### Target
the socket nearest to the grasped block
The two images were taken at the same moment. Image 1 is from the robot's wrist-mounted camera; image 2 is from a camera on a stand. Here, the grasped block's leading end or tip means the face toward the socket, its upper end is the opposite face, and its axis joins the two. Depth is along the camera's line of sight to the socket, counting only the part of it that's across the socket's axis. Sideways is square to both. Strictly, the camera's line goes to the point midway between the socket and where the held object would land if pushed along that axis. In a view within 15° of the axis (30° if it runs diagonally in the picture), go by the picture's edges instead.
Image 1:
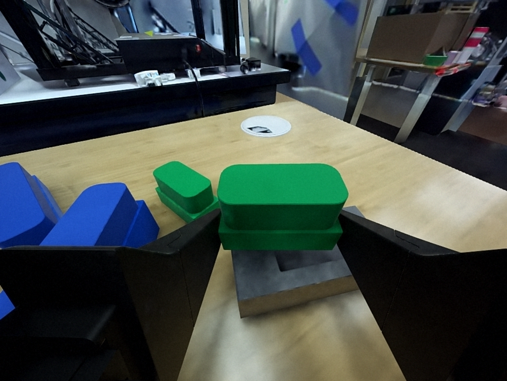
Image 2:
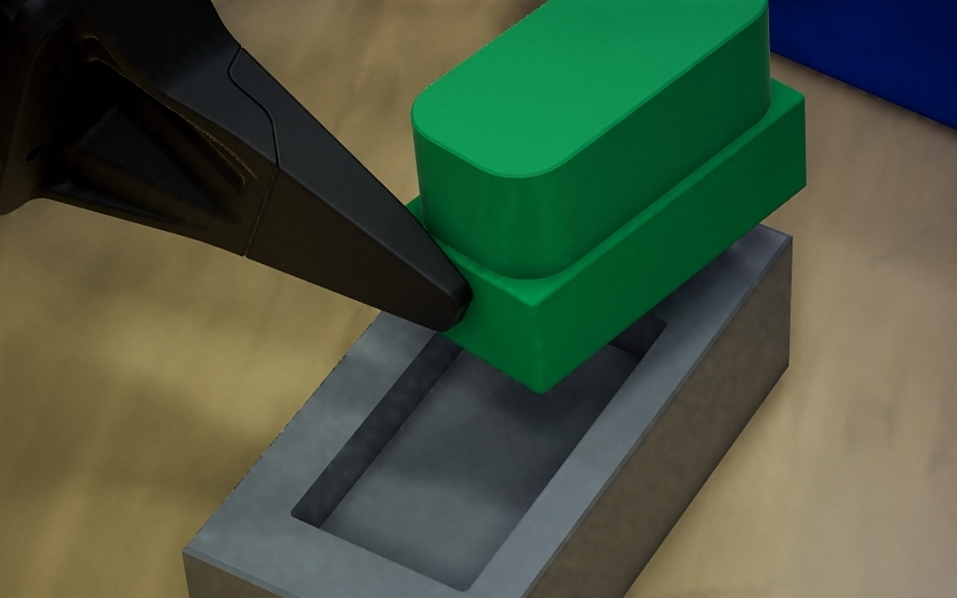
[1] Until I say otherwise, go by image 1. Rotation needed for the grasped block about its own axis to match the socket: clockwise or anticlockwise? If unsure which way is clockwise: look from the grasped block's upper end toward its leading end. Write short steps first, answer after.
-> Across its leading end, its midline runs from (226, 226) to (326, 226)
Matched to the socket, that would run from (226, 236) to (322, 217)
So it's rolled about 13° clockwise
Final answer: anticlockwise
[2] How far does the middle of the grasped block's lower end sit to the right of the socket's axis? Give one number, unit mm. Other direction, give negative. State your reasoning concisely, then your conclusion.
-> Leading end at (275, 226), socket at (317, 239)
Gap along the axis ≈ 15.1 mm
Pushed straight in, it lands at (274, 240)
Its miss has a component of 41.8 px to the left
Scale that way ≈ 1.51 px/mm
Offset = 41.8 / 1.51 = 27.7 mm
Final answer: -27.7
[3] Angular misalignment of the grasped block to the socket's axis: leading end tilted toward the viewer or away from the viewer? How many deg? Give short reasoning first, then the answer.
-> If it were straight, the grasped block would be seen about 37° from end-on
It's seen about 33° from end-on
Its upper end leans 37 - 33 = 4° toward the viewer, so its leading end points away from the viewer
Final answer: 4 deg away
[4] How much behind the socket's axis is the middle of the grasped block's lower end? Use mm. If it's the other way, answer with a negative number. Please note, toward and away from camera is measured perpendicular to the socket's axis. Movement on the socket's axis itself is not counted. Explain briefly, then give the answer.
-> Image 1: leading end at (275, 226), socket at (317, 239)
Image 2: leading end at (605, 245), socket at (482, 416)
Let g be the gap along the axis, d the offset away from image 1's camera, and s the offset to the right in image 1
s ≈ -27.6 mm
In image 1 it looks -3.5 mm out along the axis: 0.6 g + 0.79 d + 0.13 s = -3.5
In image 2 it looks 25.9 mm out along the axis: 0.66 g - 0.69 d - 0.29 s = 25.9
Solving: g = 15.2 mm, d = -11.4 mm
Final answer: -11.4
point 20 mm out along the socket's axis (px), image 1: (324, 221)
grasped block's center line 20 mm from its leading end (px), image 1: (277, 206)
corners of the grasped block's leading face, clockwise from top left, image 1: (228, 207), (320, 207), (333, 250), (223, 250)
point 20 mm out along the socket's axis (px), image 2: (477, 330)
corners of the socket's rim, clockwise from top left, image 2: (498, 254), (669, 322), (465, 593), (287, 514)
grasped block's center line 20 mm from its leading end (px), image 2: (598, 149)
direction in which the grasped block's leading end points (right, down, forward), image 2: [0.08, 0.73, 0.68]
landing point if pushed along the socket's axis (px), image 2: (606, 310)
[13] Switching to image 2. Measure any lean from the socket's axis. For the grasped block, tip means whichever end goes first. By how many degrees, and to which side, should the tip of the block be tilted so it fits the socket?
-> 2° to the left
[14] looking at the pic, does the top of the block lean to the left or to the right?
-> left
